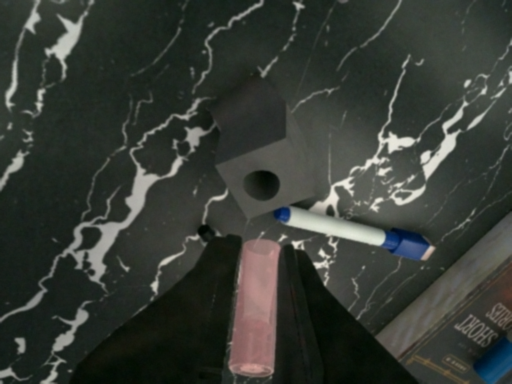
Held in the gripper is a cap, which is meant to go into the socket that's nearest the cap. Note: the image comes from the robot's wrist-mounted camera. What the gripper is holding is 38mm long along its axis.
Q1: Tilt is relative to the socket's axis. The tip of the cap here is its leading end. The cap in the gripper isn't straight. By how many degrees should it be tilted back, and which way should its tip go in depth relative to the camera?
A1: 21.7°, tip away from the camera

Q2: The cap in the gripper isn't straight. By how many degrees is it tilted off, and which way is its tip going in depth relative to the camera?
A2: 21.7°, tip toward the camera

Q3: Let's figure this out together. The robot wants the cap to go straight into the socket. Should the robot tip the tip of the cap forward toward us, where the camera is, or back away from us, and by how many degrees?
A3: Back away from us, 21.7 degrees.

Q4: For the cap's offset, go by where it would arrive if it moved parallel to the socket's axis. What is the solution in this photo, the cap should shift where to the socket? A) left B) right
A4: A

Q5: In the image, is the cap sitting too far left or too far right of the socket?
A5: Right
